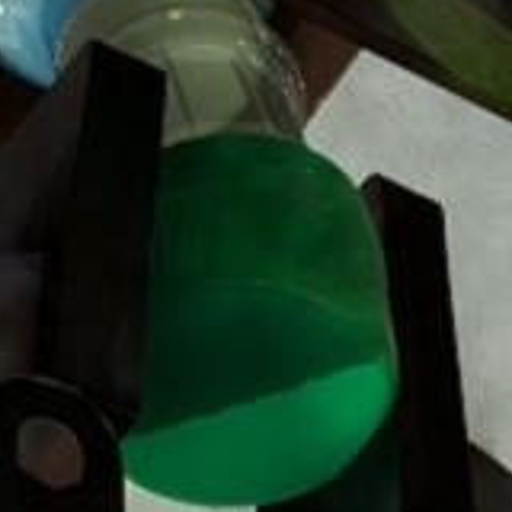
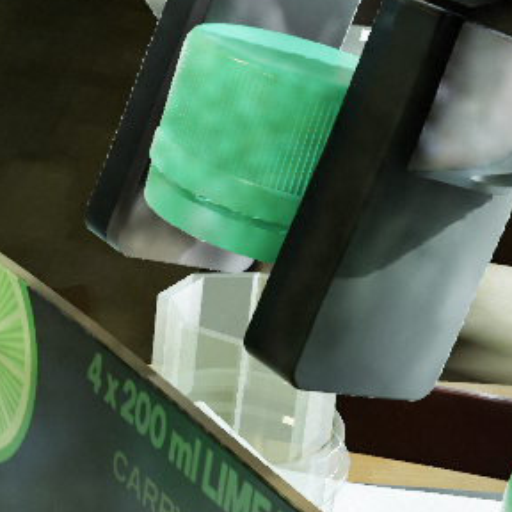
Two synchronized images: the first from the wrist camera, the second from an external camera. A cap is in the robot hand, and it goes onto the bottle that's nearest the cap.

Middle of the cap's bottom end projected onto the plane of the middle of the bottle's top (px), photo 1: (206, 177)
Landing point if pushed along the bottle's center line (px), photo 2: (247, 321)
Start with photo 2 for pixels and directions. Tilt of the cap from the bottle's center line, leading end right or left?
Left
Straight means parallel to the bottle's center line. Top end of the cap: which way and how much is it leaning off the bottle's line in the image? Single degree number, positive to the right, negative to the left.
10.1°
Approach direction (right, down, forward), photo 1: [-0.26, -0.39, 0.88]
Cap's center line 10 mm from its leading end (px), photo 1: (235, 327)
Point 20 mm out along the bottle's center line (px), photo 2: (270, 134)
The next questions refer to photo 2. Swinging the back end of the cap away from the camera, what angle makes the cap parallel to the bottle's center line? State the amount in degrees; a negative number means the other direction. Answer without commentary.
-4.0
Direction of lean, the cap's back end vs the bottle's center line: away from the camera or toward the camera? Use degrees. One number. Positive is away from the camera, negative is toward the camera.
+4.0
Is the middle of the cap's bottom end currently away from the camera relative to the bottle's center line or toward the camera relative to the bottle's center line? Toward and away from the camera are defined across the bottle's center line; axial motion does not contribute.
Toward
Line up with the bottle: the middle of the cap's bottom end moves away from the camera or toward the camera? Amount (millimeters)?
4.1 mm away
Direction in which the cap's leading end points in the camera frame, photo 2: [-0.26, 0.93, 0.27]
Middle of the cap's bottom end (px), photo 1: (229, 245)
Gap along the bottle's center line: 11.3 mm
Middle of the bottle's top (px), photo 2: (251, 306)
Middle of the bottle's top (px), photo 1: (216, 211)
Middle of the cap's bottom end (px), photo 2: (258, 224)
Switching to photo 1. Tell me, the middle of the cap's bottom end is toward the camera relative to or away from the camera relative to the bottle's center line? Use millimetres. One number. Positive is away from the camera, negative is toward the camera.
-4.1
